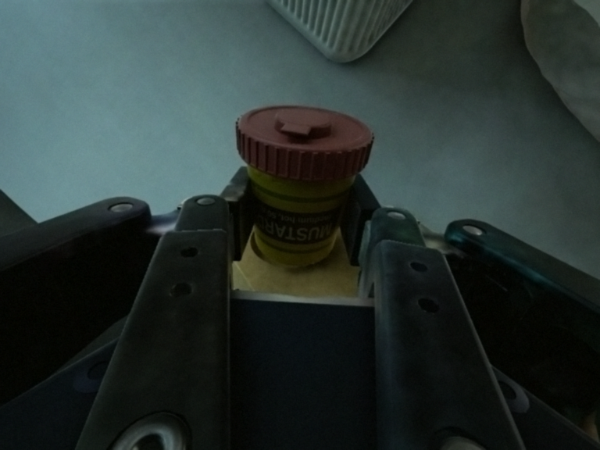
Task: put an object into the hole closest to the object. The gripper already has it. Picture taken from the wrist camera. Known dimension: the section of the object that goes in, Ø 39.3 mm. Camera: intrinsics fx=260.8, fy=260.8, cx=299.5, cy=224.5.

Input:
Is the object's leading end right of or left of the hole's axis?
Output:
Right
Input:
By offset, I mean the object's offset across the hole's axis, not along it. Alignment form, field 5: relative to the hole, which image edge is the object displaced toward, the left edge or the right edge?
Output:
Right edge
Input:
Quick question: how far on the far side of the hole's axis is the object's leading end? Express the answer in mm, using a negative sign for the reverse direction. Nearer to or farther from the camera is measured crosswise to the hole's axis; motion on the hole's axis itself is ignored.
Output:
-6.4
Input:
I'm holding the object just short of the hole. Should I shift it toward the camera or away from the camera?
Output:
I should shift it away from the camera.
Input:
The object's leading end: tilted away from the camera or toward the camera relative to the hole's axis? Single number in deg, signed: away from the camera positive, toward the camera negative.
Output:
+3
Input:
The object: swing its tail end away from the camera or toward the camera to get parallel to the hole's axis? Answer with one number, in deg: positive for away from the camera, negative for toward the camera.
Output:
+3
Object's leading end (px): (294,238)
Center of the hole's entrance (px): (290,239)
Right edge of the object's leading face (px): (333,241)
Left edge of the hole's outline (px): (250,237)
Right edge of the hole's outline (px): (329,242)
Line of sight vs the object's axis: 49°
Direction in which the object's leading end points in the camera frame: [-0.09, 0.78, 0.62]
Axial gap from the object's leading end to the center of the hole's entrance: 6.3 mm
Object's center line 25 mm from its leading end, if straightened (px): (297,192)
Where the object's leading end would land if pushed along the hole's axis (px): (293,248)
